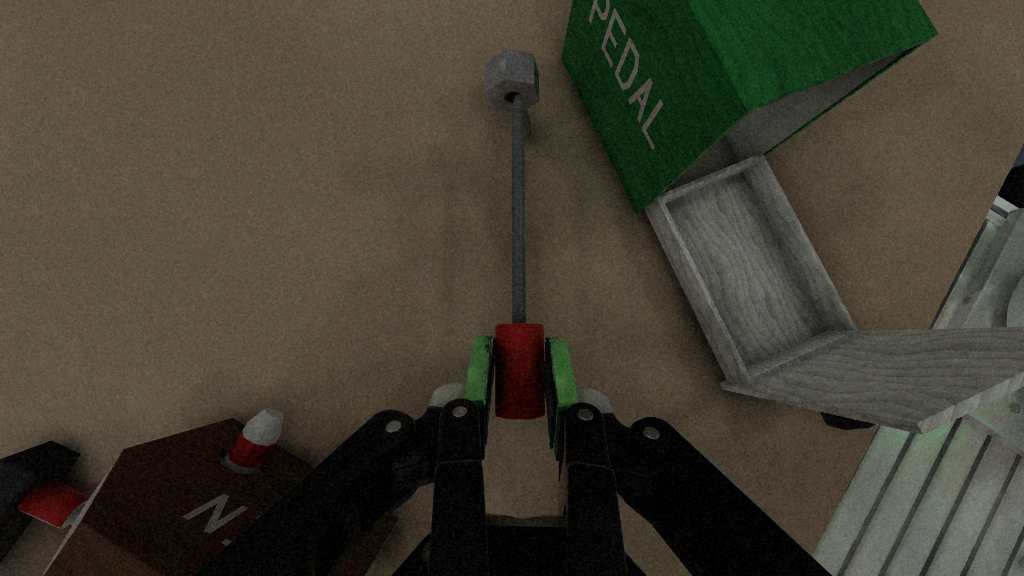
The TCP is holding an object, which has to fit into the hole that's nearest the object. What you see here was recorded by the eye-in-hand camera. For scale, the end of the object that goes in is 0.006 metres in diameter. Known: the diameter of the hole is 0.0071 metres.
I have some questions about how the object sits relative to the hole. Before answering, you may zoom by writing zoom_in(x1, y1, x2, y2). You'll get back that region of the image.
zoom_in(470, 60, 580, 170)
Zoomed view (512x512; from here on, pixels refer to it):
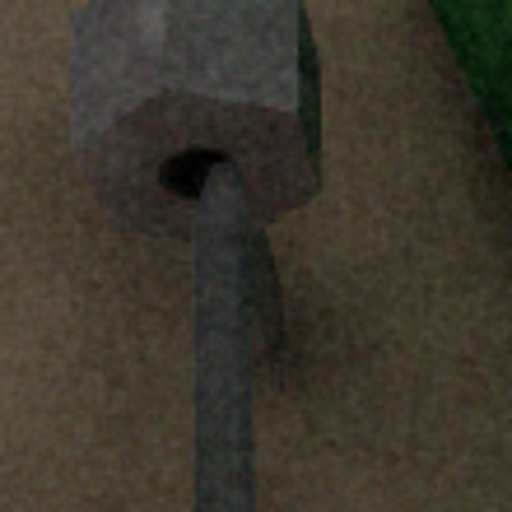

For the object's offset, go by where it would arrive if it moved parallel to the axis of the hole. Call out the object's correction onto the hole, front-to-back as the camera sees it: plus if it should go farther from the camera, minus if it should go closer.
+5 mm

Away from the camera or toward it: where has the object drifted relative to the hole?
Toward it

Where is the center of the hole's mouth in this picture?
(199, 173)

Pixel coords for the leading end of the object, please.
(221, 166)

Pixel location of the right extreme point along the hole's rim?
(233, 173)

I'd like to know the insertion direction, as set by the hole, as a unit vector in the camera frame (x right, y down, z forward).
[-0.01, -0.99, 0.14]

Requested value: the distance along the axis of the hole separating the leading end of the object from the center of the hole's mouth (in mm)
3 mm

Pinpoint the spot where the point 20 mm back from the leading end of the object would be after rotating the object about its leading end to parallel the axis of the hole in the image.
(224, 352)

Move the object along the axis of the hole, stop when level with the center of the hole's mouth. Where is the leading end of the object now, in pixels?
(221, 139)

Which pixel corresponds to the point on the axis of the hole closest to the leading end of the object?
(199, 200)
